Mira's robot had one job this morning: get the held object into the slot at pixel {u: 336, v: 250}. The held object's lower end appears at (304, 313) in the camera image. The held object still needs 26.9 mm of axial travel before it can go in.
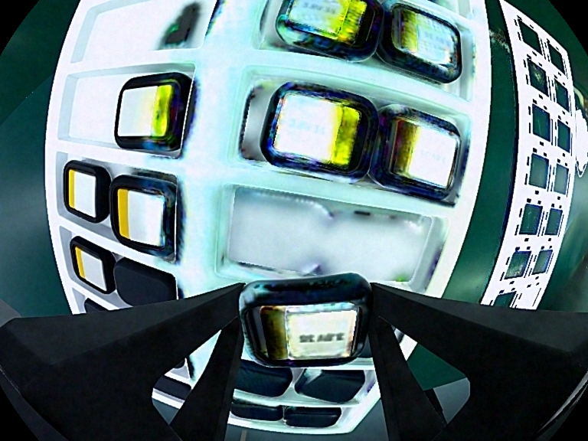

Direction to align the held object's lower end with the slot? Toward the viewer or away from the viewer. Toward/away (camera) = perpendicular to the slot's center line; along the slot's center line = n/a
Toward
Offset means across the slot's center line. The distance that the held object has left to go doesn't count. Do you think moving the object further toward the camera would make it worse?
No
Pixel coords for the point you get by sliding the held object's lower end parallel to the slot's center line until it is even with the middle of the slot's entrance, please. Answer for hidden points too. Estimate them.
(303, 279)
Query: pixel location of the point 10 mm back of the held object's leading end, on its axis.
(304, 330)
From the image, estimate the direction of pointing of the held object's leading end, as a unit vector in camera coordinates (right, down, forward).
[0.02, -0.28, 0.96]
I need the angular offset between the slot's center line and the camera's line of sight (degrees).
25°
